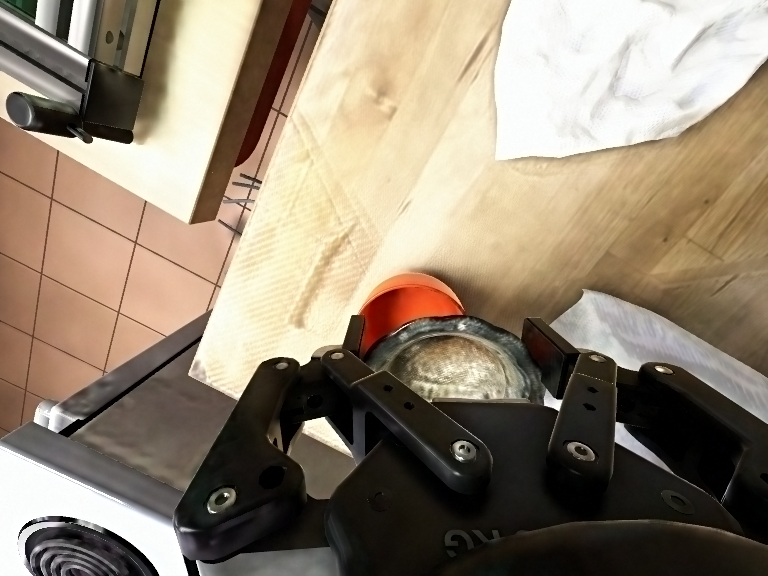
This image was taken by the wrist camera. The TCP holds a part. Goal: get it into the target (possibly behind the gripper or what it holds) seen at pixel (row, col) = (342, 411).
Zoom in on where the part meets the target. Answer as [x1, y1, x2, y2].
[360, 210, 630, 480]
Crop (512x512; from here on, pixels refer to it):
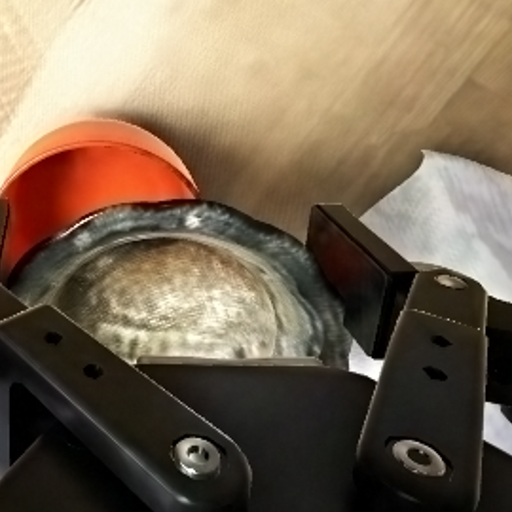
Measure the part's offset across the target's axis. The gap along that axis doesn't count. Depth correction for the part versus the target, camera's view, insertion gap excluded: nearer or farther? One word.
nearer
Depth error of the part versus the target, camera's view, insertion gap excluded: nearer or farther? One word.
farther
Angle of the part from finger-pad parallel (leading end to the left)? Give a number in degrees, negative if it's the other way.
-4
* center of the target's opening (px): (97, 250)
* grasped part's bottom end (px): (155, 303)
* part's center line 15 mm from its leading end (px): (160, 334)
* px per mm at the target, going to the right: 3.1
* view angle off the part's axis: 34°
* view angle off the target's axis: 29°
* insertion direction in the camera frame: [0.10, -0.32, 0.94]
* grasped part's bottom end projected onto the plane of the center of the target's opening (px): (151, 274)
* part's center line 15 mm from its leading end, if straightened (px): (159, 334)
